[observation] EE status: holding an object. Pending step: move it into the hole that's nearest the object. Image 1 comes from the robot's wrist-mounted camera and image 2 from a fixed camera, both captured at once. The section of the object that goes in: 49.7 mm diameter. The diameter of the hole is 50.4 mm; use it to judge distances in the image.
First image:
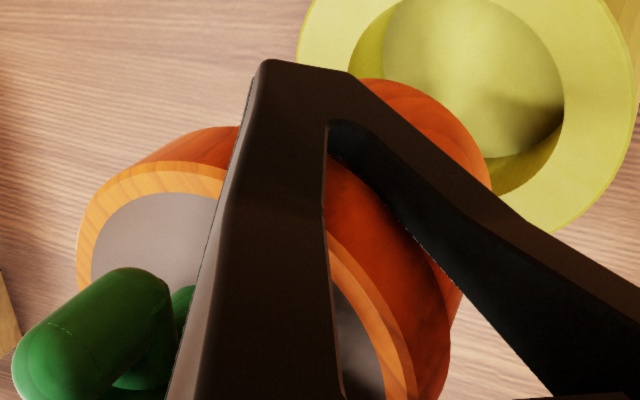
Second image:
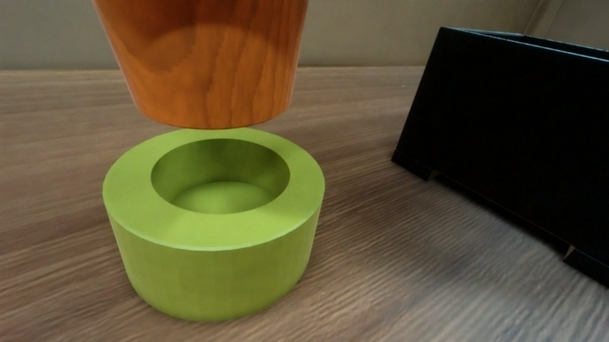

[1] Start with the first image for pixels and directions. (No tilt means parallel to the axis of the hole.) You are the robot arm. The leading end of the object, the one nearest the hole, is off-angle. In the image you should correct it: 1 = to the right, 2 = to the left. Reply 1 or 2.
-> 2

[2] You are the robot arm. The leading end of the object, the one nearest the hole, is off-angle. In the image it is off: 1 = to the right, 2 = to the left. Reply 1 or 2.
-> 1

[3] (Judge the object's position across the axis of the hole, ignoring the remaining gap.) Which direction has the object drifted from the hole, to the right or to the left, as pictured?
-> It has drifted to the left.

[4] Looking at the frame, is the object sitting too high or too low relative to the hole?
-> Too low
